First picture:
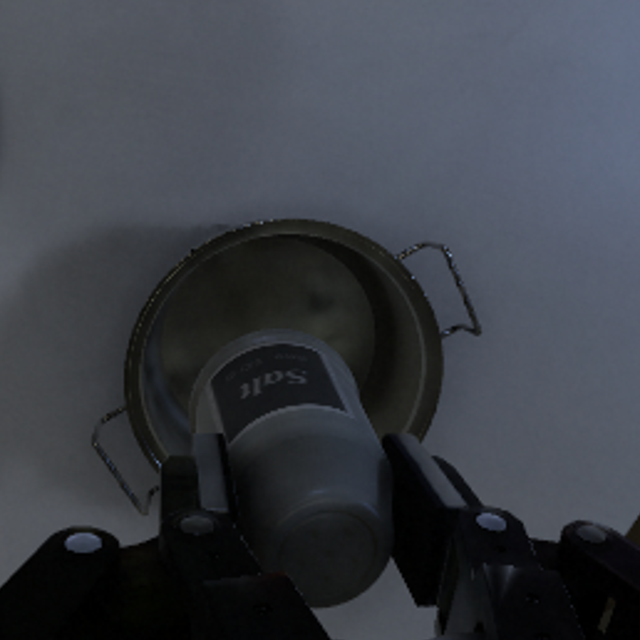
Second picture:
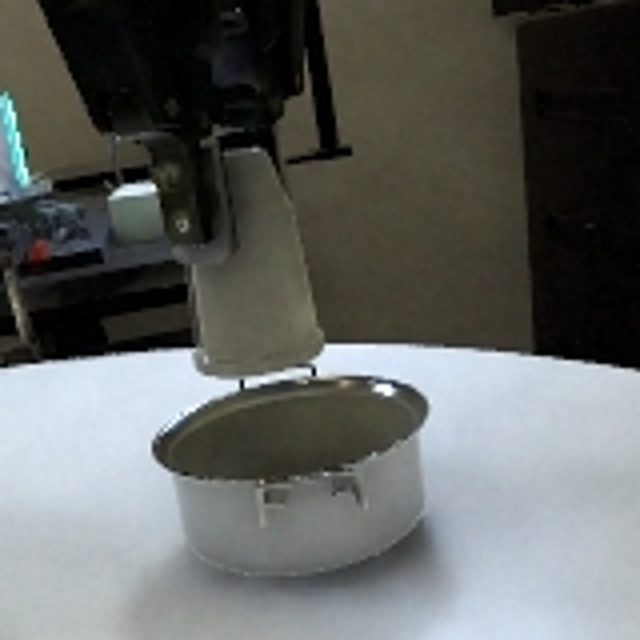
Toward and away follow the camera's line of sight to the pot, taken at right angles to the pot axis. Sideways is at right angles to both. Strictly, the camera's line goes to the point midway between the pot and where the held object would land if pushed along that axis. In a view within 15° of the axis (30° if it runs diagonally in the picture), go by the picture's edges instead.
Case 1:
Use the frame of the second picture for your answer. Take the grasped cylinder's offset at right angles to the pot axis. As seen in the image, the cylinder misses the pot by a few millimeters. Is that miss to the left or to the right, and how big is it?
To the left, 6.6 mm

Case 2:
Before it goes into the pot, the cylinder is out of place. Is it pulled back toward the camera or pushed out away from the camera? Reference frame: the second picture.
Pulled back

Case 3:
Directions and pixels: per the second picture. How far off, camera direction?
6.5 mm too close to the camera.
